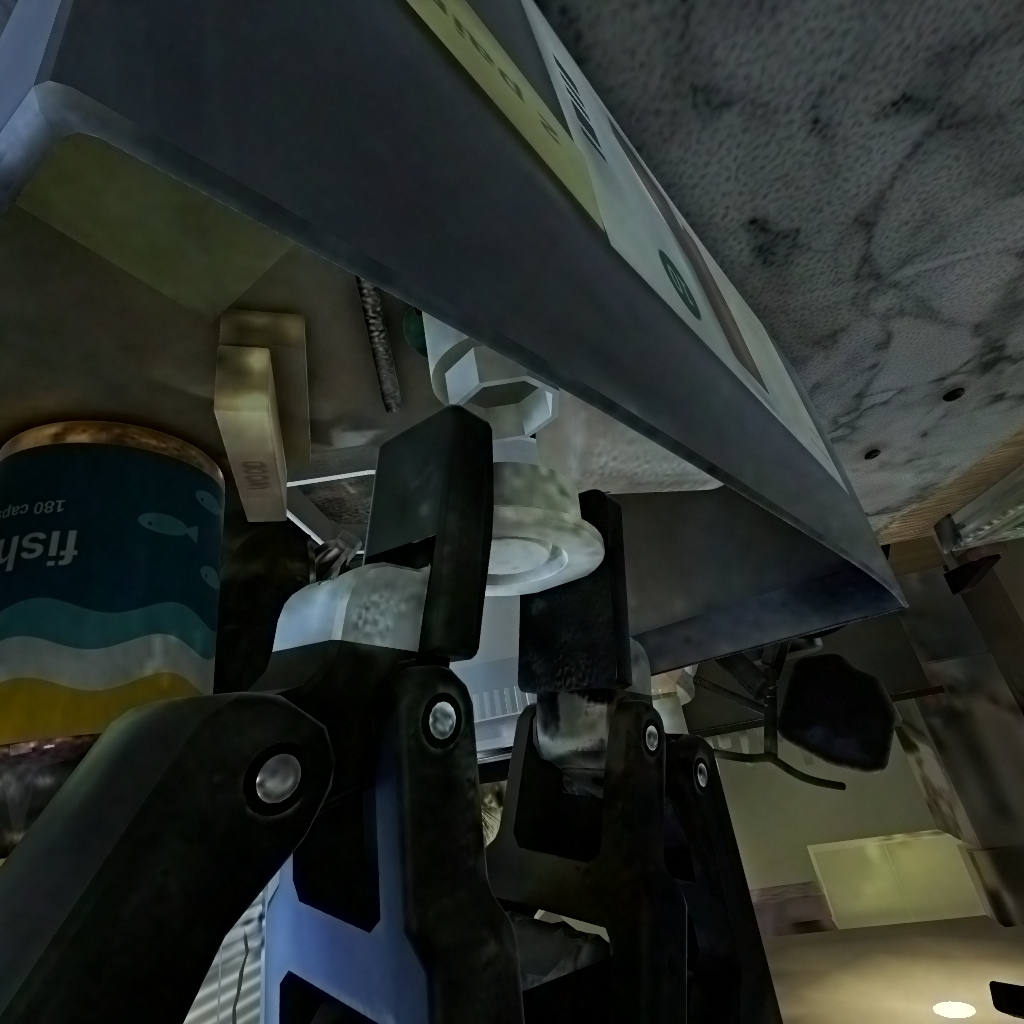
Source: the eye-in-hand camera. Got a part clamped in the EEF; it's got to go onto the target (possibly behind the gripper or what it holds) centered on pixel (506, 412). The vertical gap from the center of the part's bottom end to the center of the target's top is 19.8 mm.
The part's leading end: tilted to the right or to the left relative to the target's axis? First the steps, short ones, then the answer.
Leading end at (501, 502)
10 mm back along its center line: (503, 552)
If it were straight, that would be at (510, 552)
The difference has a component of 6.5 px to the left
At about 5.64 px/mm, that's 6.5 / 5.64 = 1.2 mm
Its tail end leans asin(1.2 / 10) = 7° that way, so its leading end points to the right
Final answer: right
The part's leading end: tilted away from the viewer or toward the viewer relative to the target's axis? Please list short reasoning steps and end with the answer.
If it were straight, the part would be seen about 65° from end-on
It's seen about 62° from end-on
Its tail end leans 65 - 62 = 3° toward the viewer, so its leading end points away from the viewer
Final answer: away
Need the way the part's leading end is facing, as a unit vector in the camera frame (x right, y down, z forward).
[-0.05, -0.89, 0.46]
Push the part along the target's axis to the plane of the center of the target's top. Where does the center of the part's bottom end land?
(486, 414)
